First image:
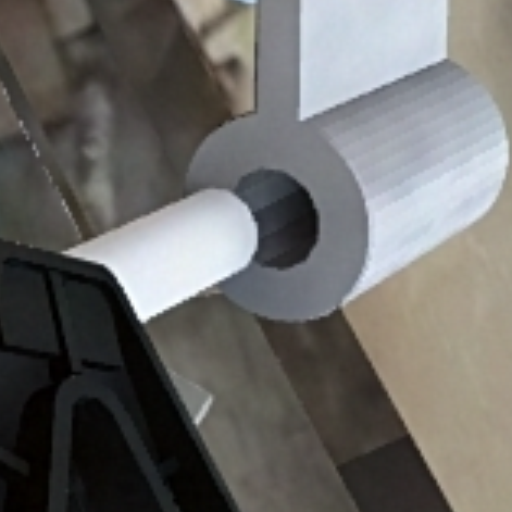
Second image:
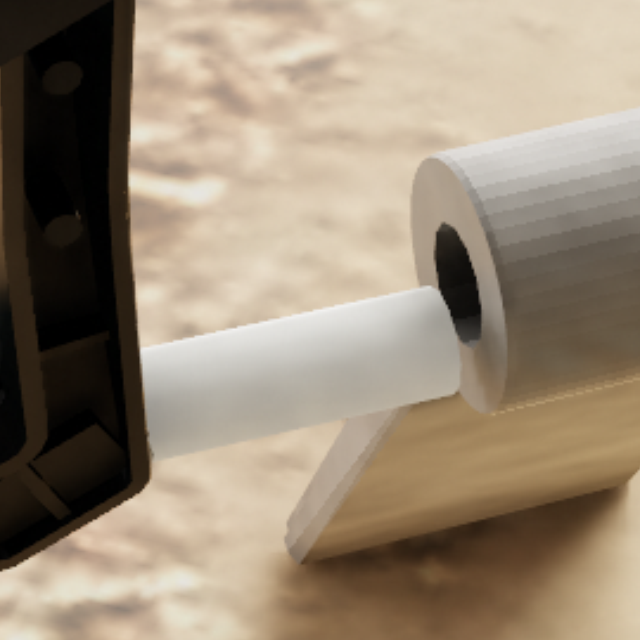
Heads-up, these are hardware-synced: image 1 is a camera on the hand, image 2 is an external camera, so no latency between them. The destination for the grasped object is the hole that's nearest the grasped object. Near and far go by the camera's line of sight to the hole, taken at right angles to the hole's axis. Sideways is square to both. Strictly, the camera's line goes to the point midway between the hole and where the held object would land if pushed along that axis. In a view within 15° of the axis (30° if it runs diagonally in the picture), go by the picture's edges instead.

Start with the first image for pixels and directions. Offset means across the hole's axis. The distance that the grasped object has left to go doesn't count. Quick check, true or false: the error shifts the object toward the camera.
False
